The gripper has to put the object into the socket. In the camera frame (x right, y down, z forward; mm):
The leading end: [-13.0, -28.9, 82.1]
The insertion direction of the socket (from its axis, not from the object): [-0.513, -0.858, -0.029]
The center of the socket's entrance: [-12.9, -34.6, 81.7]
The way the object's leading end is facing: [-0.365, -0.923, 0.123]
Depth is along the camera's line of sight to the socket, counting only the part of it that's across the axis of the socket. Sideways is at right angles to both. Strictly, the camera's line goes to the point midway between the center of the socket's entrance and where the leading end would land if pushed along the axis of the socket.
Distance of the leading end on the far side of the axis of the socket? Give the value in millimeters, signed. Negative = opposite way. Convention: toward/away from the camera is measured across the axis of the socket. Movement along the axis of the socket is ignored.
0
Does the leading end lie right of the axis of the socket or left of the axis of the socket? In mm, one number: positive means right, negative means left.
-3
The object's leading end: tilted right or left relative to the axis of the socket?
right
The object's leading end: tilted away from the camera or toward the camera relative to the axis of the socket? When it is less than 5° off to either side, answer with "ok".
away
